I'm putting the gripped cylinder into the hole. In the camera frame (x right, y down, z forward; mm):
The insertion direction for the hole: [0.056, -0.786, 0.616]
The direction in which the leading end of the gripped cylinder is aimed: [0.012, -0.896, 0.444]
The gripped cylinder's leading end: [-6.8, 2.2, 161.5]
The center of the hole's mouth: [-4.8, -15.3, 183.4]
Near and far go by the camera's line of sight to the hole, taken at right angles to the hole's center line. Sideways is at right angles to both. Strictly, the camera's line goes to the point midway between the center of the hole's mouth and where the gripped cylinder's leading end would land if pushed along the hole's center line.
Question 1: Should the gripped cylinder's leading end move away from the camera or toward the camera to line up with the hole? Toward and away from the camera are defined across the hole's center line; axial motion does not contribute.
away
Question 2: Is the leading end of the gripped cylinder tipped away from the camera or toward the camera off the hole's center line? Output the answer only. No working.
toward
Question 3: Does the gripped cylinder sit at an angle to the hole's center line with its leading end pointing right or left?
left
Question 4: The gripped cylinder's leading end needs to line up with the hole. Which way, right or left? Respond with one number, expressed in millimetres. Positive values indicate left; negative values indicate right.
-1.0
